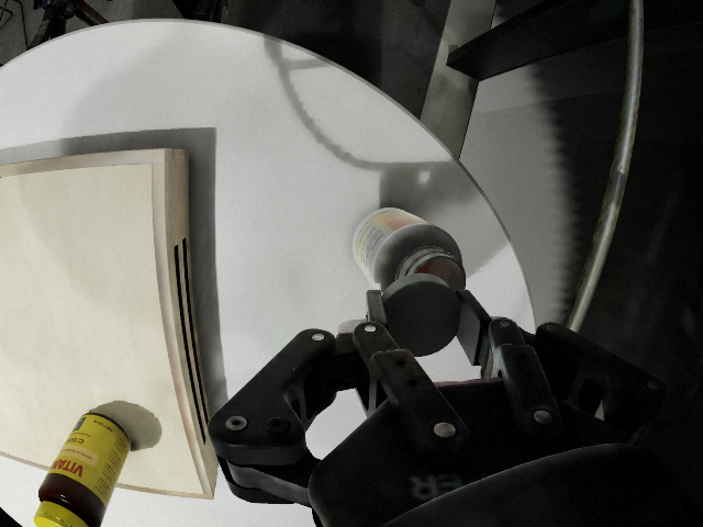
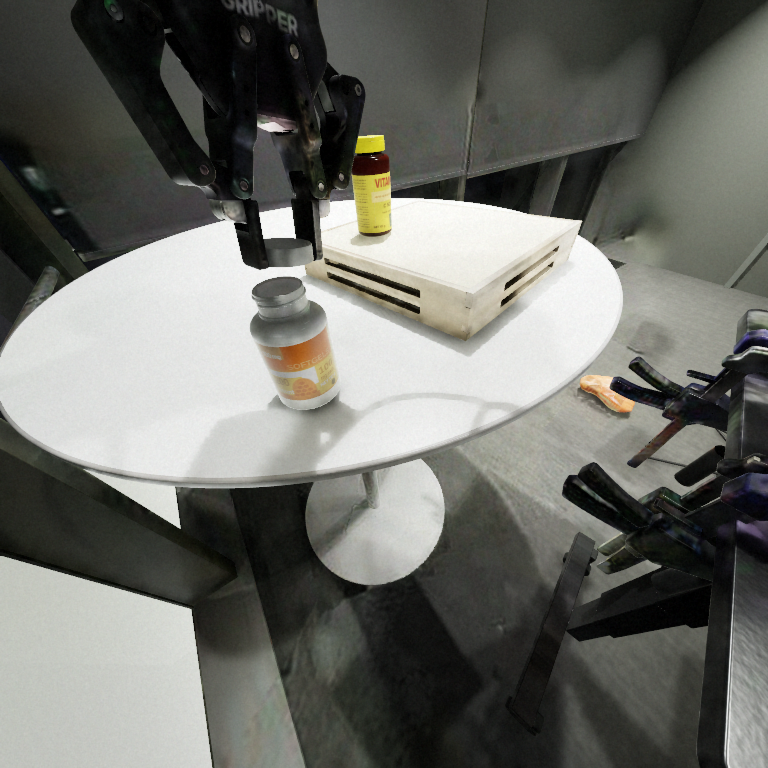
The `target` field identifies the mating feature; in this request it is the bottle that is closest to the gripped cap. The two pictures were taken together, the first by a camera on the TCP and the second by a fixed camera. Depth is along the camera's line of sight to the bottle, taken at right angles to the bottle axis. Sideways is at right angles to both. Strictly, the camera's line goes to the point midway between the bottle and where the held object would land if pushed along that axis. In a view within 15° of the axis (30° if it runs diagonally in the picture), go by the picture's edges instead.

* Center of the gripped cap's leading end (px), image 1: (417, 311)
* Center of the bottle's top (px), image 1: (437, 287)
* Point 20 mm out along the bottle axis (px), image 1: (453, 301)
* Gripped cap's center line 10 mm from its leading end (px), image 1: (421, 320)
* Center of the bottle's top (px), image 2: (277, 286)
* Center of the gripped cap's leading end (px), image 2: (284, 259)
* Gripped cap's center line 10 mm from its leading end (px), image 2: (282, 244)
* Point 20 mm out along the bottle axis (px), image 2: (267, 256)
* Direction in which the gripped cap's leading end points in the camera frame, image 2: [-0.04, 0.81, 0.59]
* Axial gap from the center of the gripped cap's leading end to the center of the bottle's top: 11.7 mm
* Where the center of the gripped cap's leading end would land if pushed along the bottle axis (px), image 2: (289, 276)
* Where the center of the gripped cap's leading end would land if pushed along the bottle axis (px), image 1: (409, 302)
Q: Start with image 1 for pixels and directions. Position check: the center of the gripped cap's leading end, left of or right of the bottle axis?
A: Left
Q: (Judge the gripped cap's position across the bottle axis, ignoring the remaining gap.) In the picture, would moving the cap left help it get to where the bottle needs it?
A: No
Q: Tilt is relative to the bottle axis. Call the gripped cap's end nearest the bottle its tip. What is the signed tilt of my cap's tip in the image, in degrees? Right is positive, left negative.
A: 7°
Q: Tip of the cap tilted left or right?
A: Right
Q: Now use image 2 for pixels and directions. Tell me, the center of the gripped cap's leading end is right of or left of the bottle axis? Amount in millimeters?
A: Right, 10.1 mm
